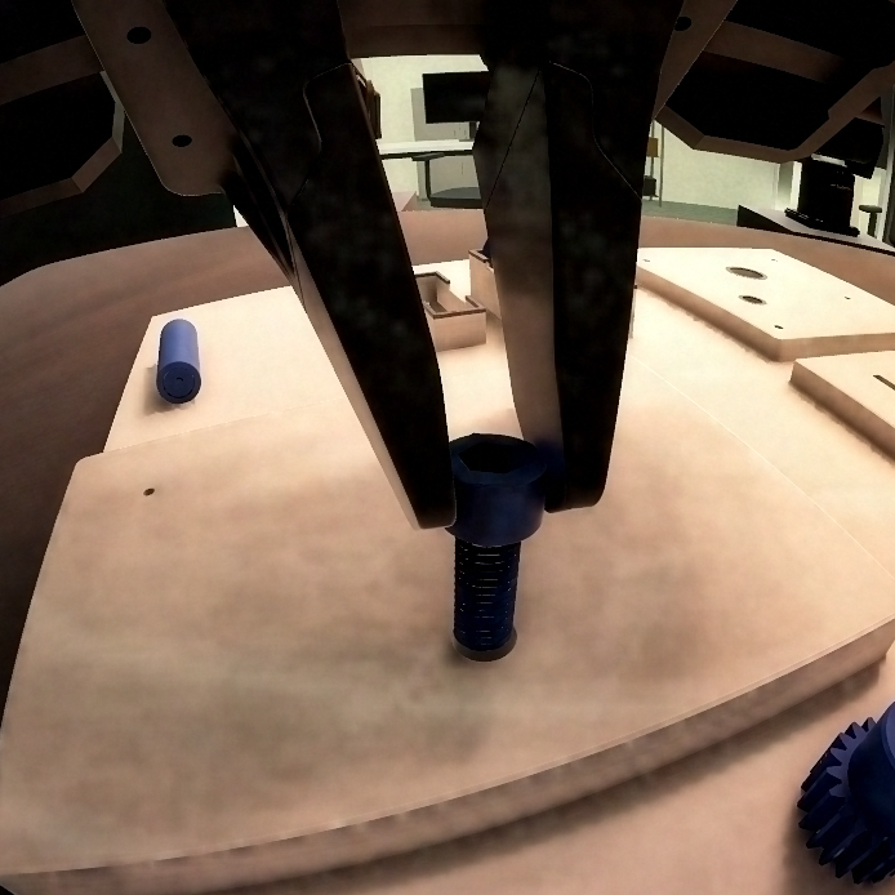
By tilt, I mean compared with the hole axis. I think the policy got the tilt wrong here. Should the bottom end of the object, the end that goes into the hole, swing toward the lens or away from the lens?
away
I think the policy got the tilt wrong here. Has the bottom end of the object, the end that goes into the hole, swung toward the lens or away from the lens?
toward
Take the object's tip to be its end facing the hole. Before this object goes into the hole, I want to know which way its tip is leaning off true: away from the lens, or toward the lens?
Toward the lens
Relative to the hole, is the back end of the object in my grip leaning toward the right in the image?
Yes
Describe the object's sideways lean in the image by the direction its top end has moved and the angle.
Right, 2°
